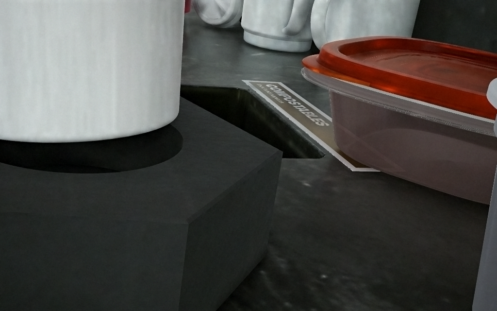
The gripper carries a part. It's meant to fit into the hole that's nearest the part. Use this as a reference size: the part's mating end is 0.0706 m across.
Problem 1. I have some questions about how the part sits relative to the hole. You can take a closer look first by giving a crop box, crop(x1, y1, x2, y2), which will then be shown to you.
crop(0, 0, 290, 290)
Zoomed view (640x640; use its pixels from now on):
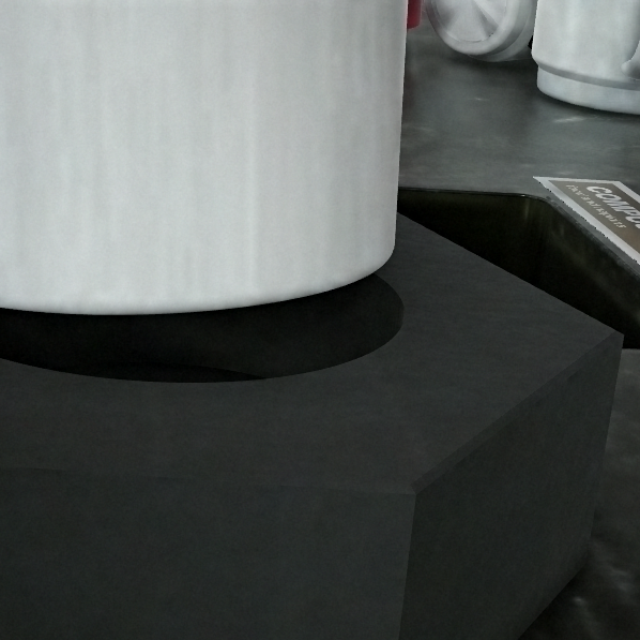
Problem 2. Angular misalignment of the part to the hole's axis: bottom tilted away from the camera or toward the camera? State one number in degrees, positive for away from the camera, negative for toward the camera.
-5.4
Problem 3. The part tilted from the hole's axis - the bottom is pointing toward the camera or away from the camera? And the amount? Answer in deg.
toward, 5.4°
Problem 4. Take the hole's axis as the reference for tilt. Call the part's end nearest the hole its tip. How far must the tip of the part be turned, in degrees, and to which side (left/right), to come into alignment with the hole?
5.9 degrees, left
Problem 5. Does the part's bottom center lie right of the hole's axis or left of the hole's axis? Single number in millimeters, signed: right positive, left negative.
0
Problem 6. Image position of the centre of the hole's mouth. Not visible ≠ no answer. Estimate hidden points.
(163, 289)
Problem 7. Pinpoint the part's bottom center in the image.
(163, 260)
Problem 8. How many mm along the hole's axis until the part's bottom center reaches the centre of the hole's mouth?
5 mm
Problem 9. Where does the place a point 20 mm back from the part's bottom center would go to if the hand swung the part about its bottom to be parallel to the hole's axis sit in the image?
(170, 125)
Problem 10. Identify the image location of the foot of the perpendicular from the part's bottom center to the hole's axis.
(165, 259)
